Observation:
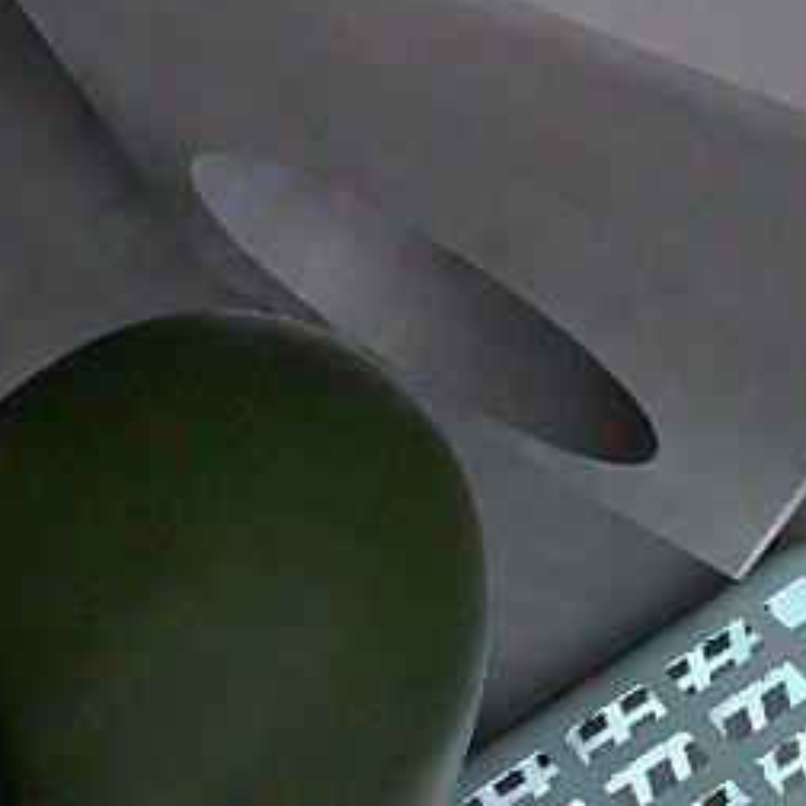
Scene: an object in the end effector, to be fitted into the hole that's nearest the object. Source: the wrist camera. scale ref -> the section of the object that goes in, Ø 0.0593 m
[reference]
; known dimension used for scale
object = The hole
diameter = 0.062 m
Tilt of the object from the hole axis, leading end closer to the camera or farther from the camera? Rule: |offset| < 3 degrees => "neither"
closer

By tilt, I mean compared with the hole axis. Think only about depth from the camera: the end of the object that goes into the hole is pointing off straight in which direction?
Toward the camera

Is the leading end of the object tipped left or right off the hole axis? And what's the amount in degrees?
0 degrees

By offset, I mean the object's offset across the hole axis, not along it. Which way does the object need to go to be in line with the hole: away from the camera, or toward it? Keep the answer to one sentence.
It needs to go away from the camera.

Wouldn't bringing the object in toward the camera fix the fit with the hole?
No

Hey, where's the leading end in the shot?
[363, 353]

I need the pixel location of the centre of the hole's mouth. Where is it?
[407, 313]

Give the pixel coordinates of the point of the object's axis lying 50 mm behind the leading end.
[107, 740]

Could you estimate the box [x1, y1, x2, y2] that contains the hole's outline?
[192, 152, 659, 464]

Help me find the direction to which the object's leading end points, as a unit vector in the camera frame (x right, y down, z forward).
[0.56, -0.82, 0.09]

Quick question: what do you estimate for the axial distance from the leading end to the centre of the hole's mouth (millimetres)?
8.4 mm

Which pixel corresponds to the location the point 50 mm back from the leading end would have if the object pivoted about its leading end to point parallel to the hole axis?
[102, 750]

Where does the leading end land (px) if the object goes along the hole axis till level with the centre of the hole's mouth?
[403, 292]

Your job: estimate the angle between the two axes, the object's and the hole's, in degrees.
5 degrees
